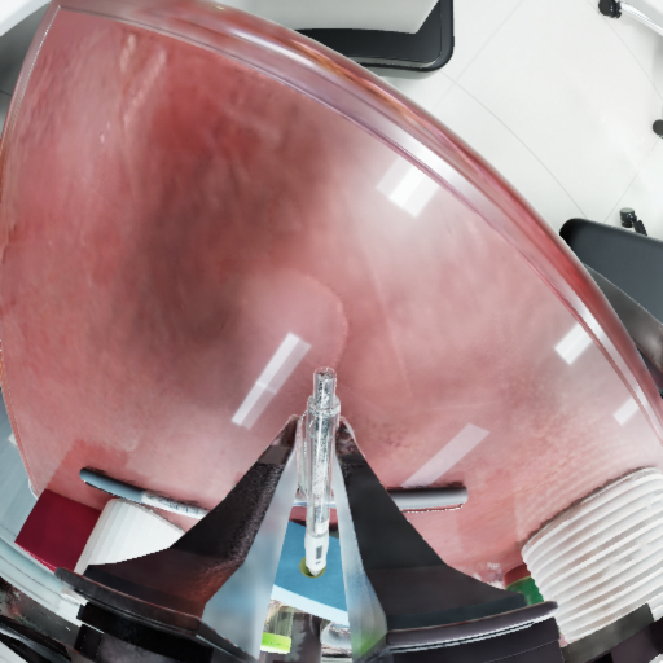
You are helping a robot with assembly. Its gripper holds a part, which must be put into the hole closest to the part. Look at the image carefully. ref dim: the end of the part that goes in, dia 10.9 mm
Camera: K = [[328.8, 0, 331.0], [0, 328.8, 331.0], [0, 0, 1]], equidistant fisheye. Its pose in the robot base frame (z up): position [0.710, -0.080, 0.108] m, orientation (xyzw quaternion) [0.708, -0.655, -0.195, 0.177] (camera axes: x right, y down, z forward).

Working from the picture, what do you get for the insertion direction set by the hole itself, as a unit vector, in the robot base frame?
[-1.00, 0.00, 0.00]

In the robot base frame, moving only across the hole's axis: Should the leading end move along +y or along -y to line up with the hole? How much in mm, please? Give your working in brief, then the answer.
Move right ≈ -1.8 mm, along [0.00, -1.00, 0.00]
Move to the far side ≈ 7.0 mm, along [0.00, 0.00, -1.00]
y: -1.8 × -1.0 + 7.0 × 0.0 = 1.8 mm
=> +y, 1.8 mm

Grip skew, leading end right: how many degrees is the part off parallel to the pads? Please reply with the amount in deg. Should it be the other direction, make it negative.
-1

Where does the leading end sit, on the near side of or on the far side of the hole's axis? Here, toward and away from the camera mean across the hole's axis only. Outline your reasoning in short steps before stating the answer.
Leading end at x=315, y=573, hole at x=312, y=566
Gap along the axis ≈ 7.0 mm
Pushed straight in, it lands at x=314, y=576
Its miss has a component of 10.2 px to the near side
Scale that way ≈ 1.46 px/mm
Offset = 10.2 / 1.46 = 7.0 mm
=> near side

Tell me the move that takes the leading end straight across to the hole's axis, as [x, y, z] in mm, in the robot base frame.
[0.0, 1.8, -7.0]

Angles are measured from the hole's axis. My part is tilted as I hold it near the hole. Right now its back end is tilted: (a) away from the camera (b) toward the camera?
a

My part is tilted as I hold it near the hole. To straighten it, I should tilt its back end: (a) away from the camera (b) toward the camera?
b

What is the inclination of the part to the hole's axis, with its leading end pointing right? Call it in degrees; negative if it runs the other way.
1

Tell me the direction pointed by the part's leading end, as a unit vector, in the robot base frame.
[-1.00, -0.02, 0.07]

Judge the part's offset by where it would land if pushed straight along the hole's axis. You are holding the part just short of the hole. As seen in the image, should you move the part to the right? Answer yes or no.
No

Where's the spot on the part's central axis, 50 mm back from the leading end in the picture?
x=316, y=536

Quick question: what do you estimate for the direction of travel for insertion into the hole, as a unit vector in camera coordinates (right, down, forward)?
[-0.07, 0.86, 0.51]

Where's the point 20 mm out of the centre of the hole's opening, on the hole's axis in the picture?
x=313, y=555

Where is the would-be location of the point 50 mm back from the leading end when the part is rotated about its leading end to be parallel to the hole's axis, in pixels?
x=318, y=543

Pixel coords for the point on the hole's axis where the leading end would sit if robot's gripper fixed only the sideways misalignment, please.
x=312, y=562
